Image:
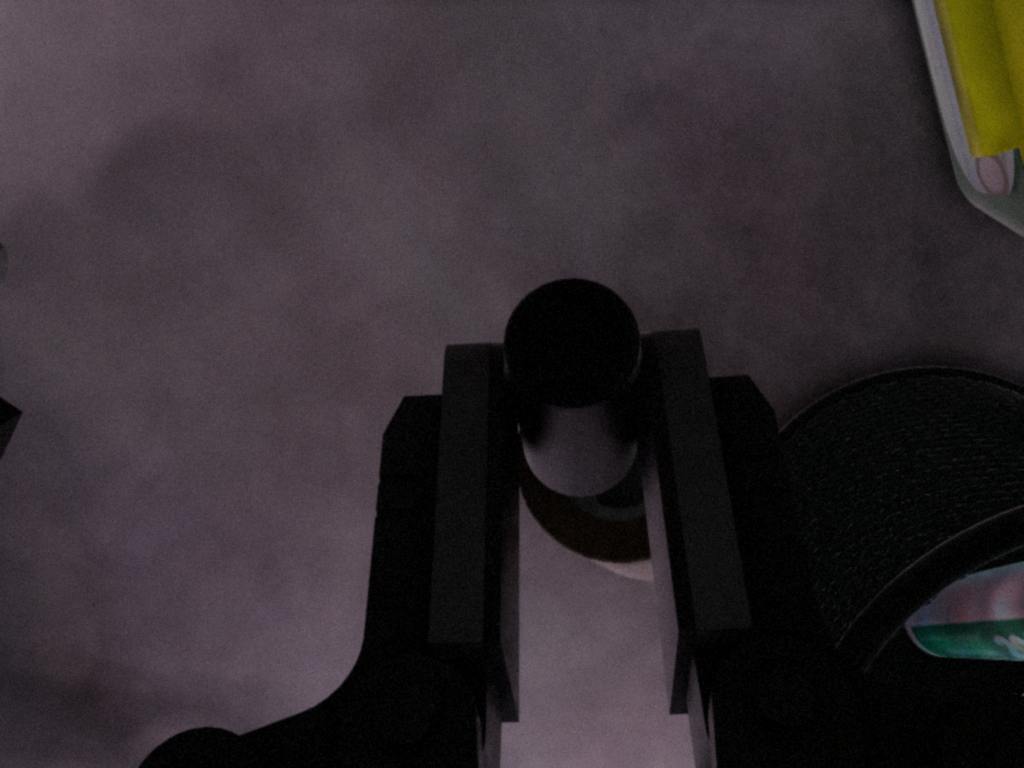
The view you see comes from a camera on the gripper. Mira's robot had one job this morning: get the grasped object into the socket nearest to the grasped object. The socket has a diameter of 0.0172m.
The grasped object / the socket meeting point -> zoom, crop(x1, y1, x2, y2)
crop(340, 260, 750, 670)
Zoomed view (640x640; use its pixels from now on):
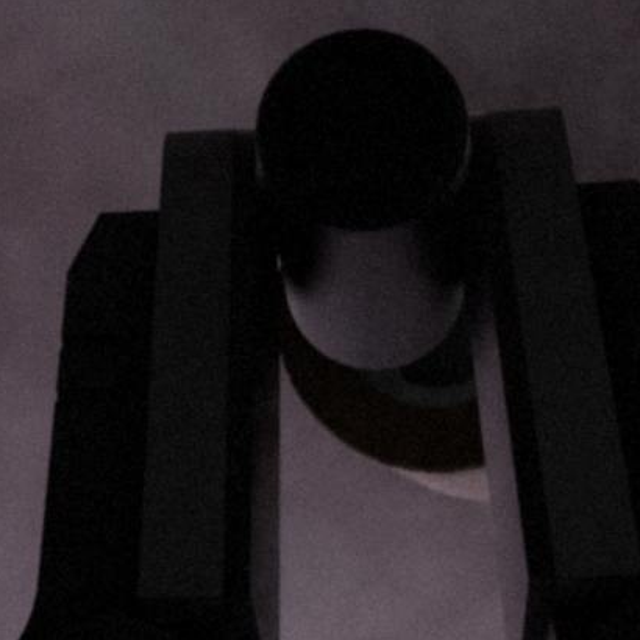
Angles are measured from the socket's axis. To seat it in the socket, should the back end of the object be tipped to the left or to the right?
left
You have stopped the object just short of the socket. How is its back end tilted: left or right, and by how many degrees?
Right, 9°
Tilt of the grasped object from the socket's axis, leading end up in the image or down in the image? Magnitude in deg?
Down, 2°
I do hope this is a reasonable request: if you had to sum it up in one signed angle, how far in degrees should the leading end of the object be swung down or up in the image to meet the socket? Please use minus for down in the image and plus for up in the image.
+2°
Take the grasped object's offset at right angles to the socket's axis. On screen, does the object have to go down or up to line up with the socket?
Up
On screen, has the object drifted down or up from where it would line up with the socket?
Down
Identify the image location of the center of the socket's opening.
(436, 301)
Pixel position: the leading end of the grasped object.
(374, 282)
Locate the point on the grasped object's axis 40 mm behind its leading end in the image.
(362, 139)
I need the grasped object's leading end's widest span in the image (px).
178 px
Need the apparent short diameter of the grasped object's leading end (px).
172 px
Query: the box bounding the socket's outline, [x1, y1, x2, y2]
[352, 219, 521, 386]
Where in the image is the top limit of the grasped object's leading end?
(373, 197)
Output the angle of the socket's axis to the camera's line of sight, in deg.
13°
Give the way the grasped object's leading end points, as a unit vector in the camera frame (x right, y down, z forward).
[0.08, 0.28, 0.96]
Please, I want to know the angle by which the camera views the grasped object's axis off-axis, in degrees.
13°
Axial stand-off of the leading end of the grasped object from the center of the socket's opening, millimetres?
Can't tell exactly when looking along the axis: roughly 8 to 25 mm. A look from the side would settle it.
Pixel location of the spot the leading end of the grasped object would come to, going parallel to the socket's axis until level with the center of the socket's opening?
(413, 323)
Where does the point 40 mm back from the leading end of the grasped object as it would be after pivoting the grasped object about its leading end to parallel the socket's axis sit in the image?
(262, 164)
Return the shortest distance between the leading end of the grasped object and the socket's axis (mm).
3.2 mm
